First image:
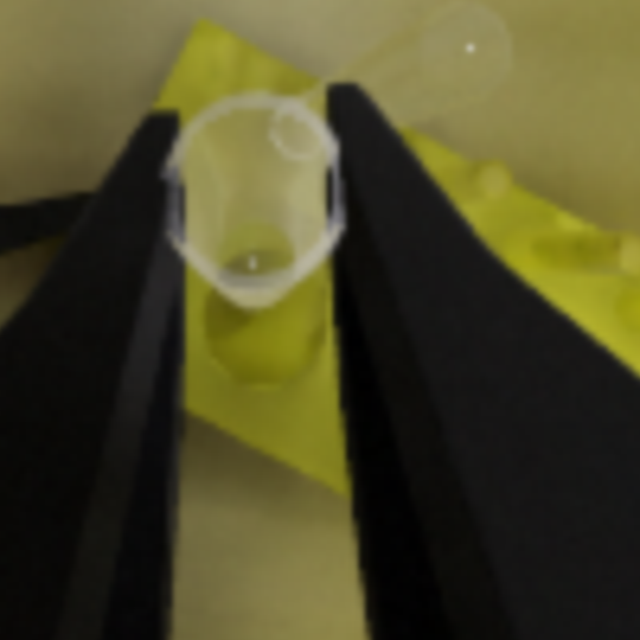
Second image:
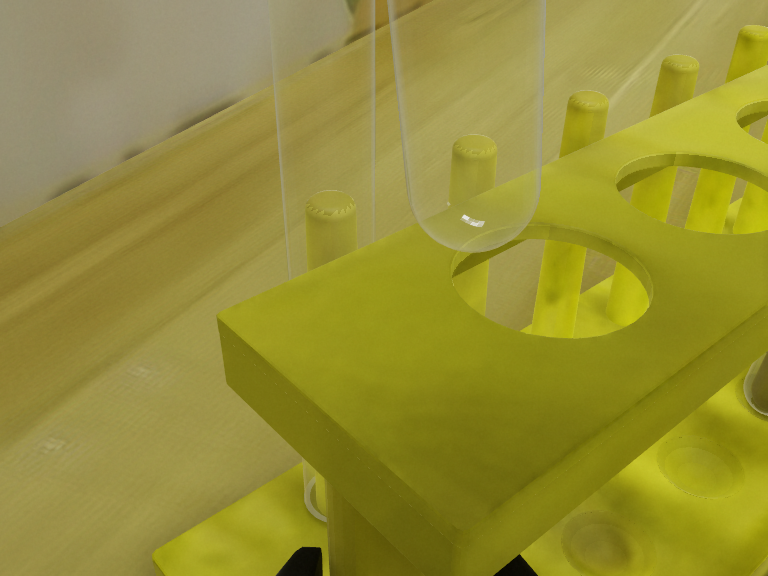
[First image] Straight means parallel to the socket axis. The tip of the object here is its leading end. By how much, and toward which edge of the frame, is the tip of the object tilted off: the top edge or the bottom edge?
2.9° toward the bottom edge
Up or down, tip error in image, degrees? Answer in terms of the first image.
Down 2.9°
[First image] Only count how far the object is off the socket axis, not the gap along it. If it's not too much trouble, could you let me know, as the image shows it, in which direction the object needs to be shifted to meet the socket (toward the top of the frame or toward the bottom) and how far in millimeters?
Toward the bottom of the frame, 8.5 mm
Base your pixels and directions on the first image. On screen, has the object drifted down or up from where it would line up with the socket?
Up
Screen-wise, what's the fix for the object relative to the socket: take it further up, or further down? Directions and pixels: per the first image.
Take it further down on the screen.
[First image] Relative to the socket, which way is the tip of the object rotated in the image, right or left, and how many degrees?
Right, 7.8 degrees
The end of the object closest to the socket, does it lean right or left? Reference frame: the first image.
It leans right.
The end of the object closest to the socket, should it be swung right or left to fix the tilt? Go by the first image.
It should be swung left.
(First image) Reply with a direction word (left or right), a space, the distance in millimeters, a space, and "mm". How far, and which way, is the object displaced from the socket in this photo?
left 2.8 mm
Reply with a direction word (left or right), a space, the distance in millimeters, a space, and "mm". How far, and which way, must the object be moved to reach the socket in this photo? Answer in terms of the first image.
right 2.8 mm
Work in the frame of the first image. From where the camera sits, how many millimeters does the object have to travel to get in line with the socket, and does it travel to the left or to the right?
2.8 mm, to the right
